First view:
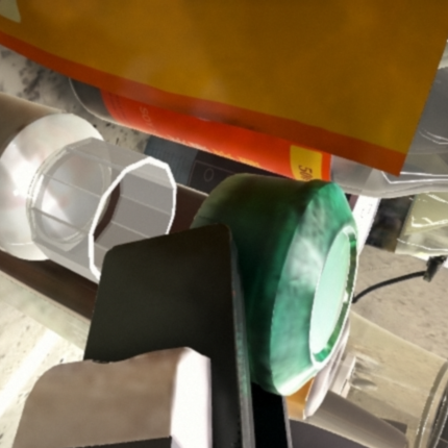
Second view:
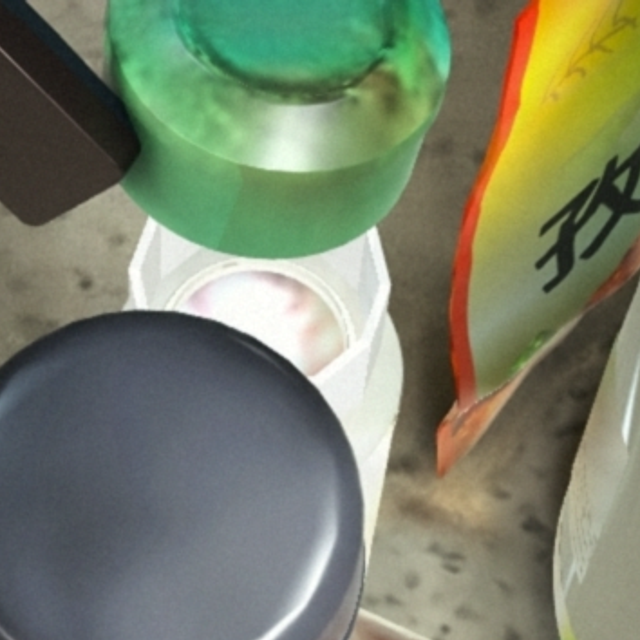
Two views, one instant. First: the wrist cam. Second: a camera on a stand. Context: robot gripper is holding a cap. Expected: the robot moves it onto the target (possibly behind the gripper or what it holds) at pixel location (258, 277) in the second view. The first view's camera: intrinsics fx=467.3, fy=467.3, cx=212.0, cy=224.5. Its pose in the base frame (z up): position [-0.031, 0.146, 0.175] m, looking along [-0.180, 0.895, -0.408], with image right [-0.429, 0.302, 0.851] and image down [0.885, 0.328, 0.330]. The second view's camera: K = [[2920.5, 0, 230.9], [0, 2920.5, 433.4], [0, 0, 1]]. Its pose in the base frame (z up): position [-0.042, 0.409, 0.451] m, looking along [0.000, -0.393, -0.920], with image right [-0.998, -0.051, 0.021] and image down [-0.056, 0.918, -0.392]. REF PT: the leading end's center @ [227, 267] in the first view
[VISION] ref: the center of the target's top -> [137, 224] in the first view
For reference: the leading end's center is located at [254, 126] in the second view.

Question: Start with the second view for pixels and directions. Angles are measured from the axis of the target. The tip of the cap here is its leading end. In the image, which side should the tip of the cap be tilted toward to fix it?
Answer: Right

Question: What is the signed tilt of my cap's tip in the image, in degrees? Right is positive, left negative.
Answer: -7°

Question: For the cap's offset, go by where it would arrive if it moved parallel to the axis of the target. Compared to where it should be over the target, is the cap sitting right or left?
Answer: left

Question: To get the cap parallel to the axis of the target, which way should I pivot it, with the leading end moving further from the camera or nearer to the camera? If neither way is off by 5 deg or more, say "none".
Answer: Further

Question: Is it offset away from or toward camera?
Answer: Away
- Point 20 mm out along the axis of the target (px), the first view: [206, 253]
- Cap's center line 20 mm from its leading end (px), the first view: [321, 289]
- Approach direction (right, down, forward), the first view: [-0.85, -0.33, 0.41]
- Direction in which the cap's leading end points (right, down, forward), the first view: [-0.85, -0.17, 0.49]
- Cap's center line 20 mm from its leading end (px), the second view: [283, 24]
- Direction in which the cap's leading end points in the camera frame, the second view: [-0.16, 0.50, 0.85]
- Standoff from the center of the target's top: 28.5 mm
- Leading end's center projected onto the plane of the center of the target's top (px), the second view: [248, 233]
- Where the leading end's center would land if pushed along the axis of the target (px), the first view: [121, 222]

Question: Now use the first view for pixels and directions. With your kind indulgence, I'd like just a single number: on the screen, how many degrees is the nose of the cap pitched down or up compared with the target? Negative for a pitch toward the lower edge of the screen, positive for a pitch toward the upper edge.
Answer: -8°

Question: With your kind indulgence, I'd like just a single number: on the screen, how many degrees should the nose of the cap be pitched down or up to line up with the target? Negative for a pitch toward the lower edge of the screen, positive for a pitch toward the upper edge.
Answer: +8°
